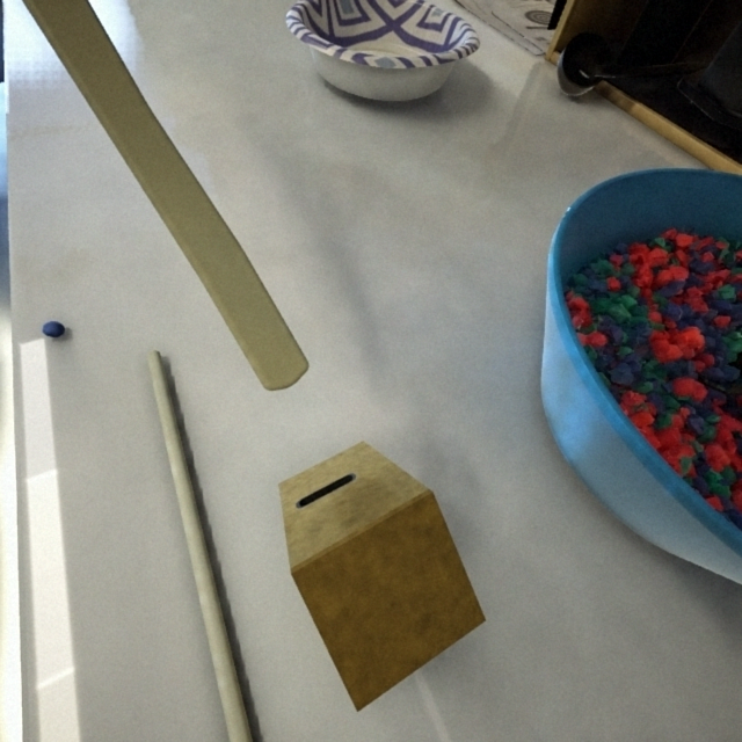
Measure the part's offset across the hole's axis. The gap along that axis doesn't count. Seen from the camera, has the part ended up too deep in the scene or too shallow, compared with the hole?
Too deep
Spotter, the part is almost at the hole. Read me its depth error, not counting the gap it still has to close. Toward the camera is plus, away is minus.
-3.5 mm
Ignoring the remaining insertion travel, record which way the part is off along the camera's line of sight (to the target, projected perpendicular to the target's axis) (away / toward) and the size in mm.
Away, 3.5 mm
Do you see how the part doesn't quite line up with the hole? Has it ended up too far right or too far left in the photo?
It's ended up too far right.
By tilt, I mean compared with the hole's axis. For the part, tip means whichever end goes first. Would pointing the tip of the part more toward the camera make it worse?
No
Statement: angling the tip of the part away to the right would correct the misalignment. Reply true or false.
false
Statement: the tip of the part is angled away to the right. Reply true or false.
true
